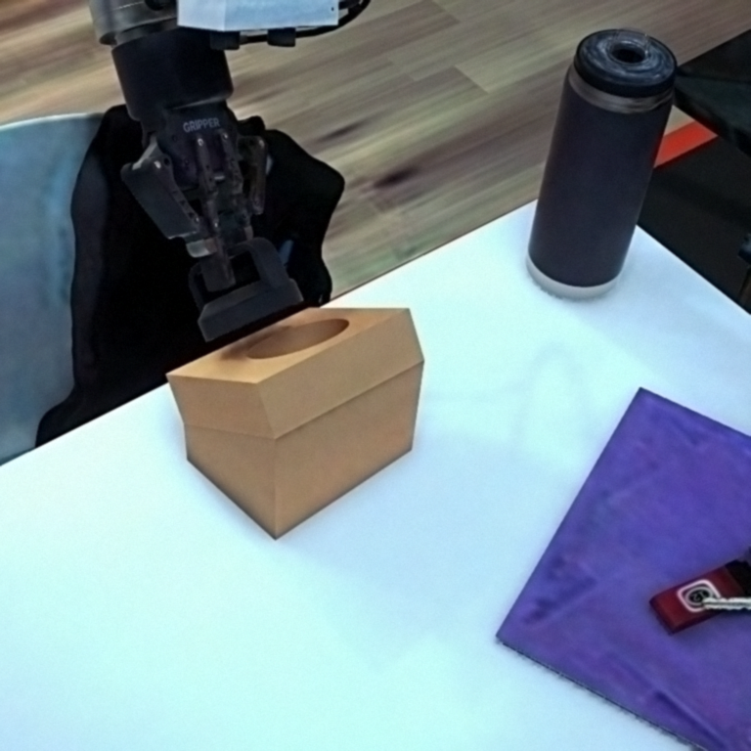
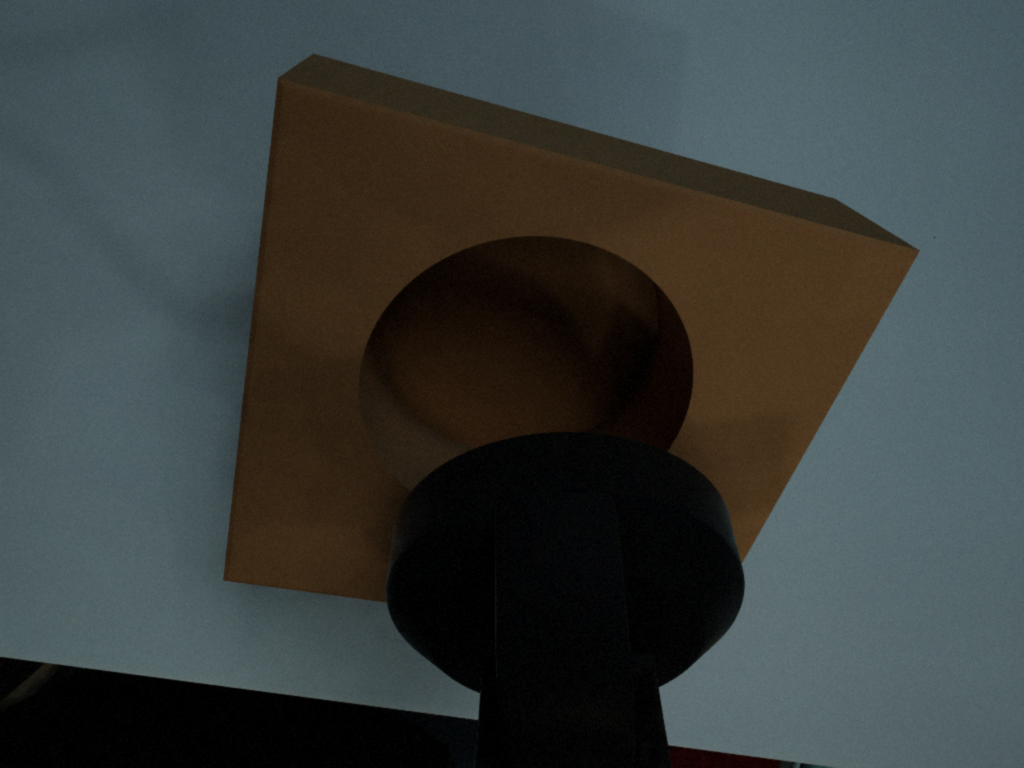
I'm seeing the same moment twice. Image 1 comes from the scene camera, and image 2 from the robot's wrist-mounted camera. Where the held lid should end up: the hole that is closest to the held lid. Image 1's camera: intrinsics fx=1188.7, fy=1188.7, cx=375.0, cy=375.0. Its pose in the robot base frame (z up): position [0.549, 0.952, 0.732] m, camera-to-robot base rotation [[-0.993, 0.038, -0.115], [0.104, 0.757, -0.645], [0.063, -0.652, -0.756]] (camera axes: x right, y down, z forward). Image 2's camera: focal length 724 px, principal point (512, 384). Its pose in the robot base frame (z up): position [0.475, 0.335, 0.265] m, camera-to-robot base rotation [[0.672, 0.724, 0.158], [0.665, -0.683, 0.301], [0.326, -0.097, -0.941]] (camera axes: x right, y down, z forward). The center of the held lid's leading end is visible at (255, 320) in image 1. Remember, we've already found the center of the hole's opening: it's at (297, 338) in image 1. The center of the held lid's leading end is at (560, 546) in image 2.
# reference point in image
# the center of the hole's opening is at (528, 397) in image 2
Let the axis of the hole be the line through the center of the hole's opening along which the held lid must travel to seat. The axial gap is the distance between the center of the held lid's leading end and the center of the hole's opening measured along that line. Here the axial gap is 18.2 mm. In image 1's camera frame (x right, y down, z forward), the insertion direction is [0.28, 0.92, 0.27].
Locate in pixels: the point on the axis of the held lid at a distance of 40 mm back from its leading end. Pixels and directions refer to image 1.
(232, 269)

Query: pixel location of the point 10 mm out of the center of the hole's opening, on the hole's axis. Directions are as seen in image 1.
(293, 325)

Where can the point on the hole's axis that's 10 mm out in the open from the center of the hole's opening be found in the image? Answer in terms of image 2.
(532, 421)

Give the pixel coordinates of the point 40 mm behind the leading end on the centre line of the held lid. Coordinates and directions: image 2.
(570, 726)

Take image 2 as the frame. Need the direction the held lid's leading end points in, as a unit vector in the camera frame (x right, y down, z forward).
[0.00, -0.67, 0.74]

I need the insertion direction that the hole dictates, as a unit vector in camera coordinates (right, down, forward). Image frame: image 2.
[-0.08, -0.50, 0.86]

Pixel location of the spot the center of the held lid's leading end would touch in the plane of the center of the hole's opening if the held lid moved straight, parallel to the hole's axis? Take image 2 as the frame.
(550, 495)

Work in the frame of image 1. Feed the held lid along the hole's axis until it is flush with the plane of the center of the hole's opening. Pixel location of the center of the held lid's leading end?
(263, 344)

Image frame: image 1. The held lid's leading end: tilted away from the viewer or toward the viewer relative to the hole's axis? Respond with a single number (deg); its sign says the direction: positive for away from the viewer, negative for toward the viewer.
-11.5

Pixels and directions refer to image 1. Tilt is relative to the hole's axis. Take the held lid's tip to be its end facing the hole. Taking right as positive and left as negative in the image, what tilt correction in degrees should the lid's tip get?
-5.3°

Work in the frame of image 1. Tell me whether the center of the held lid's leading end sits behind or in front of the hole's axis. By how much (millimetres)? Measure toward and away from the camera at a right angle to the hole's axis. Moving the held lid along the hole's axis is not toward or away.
Behind, 15.9 mm
